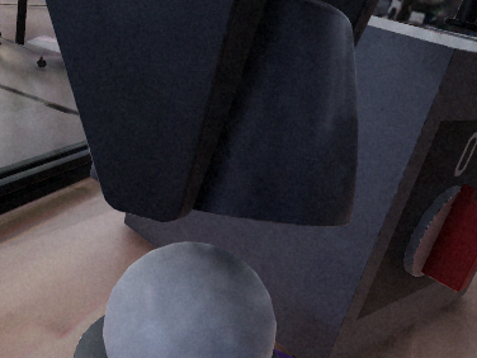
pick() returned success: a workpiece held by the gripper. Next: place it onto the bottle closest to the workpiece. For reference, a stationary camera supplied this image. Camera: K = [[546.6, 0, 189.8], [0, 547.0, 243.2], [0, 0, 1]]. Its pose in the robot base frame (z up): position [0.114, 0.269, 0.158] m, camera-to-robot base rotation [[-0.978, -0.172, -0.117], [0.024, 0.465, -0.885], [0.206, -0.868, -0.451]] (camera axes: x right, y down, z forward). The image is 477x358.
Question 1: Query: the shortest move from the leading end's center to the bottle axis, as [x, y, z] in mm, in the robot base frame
[-0.5, 0.4, 0.0]
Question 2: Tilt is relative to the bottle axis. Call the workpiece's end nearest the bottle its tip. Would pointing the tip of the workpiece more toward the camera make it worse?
Yes
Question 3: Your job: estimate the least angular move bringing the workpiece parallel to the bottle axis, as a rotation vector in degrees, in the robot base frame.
[-15, -1, 0]
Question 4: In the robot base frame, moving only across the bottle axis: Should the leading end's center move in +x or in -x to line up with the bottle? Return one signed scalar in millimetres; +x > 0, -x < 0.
-0.5
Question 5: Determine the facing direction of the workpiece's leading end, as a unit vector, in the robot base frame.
[-0.02, 0.26, -0.97]
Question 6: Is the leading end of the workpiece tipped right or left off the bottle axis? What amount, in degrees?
Right, 3.9°
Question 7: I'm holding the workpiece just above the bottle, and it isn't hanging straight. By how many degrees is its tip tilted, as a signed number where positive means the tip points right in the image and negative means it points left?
3.9°
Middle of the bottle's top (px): (207, 254)
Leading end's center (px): (219, 195)
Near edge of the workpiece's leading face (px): (211, 213)
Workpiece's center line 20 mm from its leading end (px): (241, 77)
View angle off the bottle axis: 62.5°
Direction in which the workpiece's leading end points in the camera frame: [-0.17, 0.96, 0.21]
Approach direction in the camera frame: [-0.21, 0.87, 0.45]
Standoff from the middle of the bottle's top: 11.7 mm
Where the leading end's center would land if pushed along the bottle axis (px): (205, 253)
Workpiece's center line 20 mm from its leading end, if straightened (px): (249, 80)
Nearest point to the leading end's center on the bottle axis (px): (222, 196)
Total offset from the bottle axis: 0.6 mm
